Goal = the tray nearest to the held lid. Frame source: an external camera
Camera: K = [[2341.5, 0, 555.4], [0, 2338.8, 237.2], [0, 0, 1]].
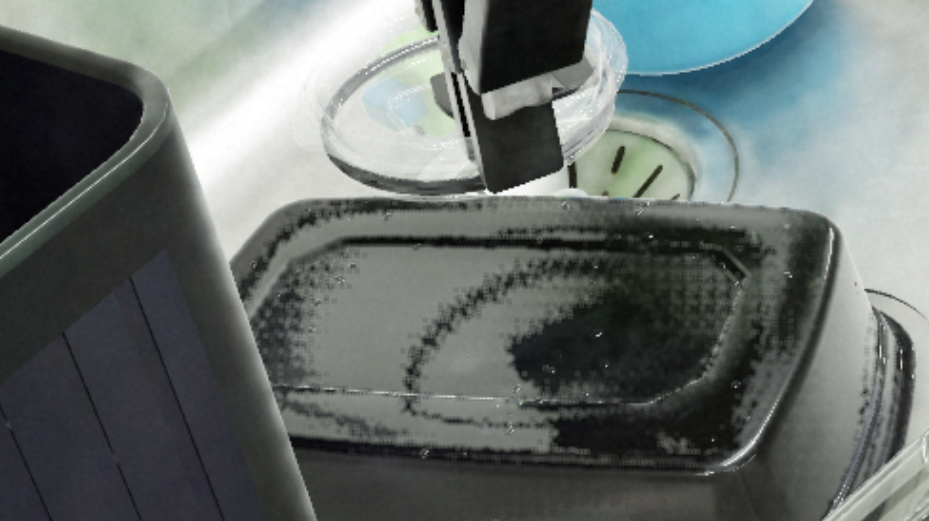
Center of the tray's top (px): (485, 315)
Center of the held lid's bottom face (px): (470, 121)
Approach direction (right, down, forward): [0.21, 0.78, 0.58]
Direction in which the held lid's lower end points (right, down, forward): [0.15, 0.82, 0.56]
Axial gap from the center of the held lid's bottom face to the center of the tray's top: 37.4 mm
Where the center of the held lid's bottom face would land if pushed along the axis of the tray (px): (501, 227)
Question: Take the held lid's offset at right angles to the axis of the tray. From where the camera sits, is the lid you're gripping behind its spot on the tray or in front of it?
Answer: Behind
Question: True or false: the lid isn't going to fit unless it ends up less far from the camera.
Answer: True
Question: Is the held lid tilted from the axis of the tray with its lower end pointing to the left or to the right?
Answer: Left
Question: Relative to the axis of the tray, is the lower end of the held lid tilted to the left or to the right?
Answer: Left
